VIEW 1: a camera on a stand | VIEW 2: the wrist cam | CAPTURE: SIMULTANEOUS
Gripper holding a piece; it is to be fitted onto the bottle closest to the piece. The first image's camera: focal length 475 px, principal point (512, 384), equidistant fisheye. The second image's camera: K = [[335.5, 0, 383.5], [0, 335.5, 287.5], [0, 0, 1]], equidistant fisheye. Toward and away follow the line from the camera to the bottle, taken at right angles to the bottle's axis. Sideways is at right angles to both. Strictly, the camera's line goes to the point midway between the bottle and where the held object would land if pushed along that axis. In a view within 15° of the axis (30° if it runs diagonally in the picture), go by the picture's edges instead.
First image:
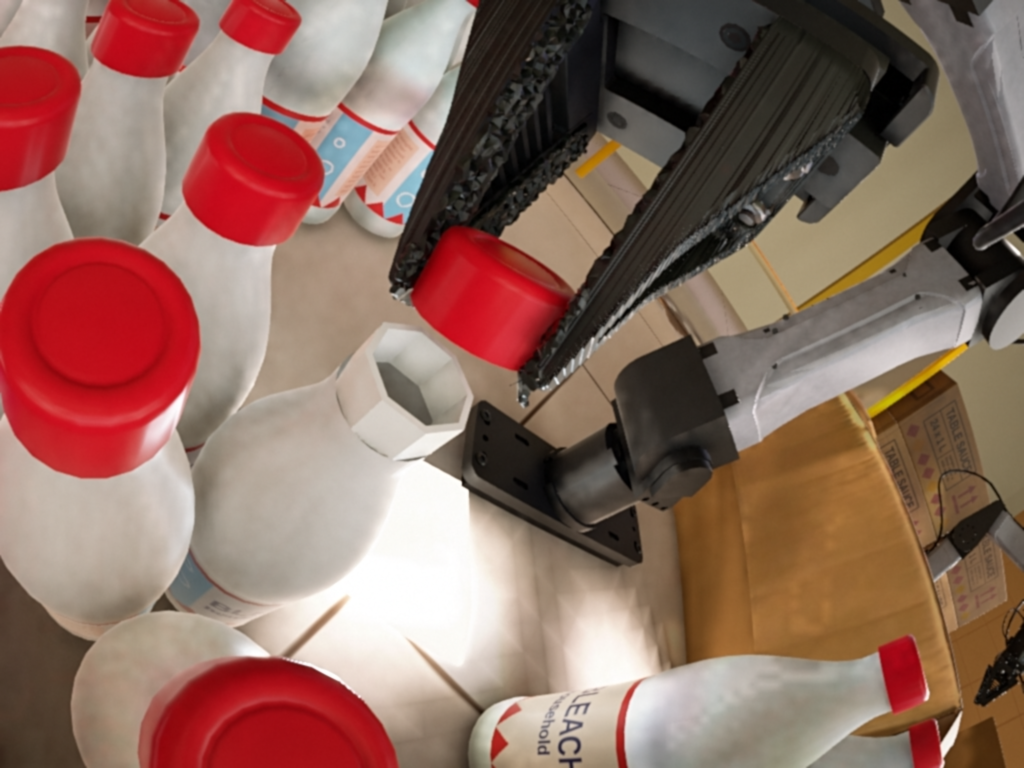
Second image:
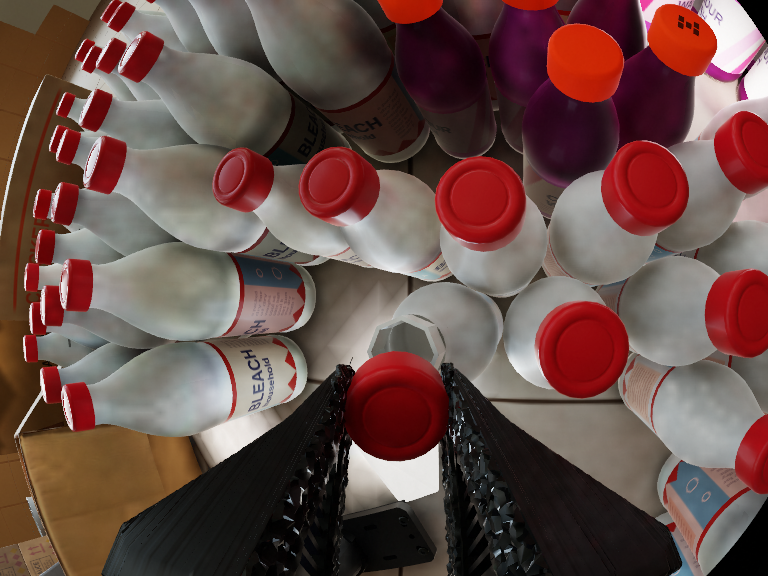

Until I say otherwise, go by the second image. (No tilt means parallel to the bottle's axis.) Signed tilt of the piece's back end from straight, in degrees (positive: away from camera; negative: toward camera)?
-13°

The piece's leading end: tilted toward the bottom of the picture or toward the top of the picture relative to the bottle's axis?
up

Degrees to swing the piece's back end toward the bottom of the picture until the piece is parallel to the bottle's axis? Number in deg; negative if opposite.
-16
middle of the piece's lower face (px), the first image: (480, 325)
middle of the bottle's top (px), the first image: (422, 375)
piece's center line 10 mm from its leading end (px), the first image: (505, 281)
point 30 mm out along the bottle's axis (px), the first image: (546, 271)
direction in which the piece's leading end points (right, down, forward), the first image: [-0.50, 0.78, 0.39]
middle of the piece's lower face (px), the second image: (396, 398)
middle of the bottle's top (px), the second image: (401, 353)
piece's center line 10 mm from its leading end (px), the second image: (396, 412)
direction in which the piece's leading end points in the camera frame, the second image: [0.04, -0.06, 1.00]
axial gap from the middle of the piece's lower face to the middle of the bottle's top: 8 mm
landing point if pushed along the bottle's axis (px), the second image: (405, 391)
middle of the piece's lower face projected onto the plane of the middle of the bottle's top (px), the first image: (451, 349)
